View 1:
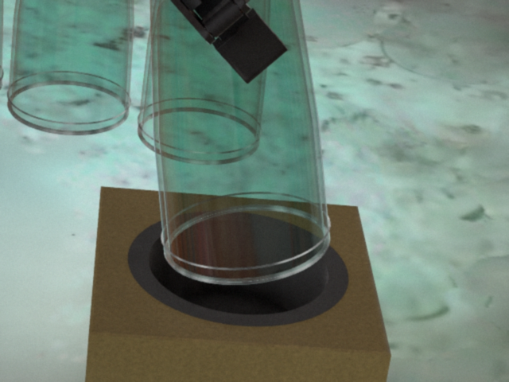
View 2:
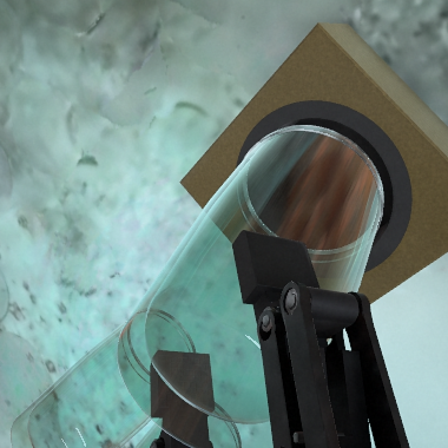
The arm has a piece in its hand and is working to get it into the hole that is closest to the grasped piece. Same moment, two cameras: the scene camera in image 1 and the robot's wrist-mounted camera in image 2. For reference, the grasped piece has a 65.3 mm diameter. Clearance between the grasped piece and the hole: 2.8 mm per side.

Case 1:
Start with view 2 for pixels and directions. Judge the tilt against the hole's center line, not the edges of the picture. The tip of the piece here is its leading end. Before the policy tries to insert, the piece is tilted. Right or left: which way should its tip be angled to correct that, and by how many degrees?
Right, 5.8 degrees

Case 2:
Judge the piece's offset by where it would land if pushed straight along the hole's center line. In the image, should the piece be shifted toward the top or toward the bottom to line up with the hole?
Toward the bottom

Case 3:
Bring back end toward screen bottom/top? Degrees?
Toward screen top, 9.9°

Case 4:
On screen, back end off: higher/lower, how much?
Lower, 9.9°

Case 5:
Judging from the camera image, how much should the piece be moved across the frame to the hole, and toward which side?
1.0 mm toward the left
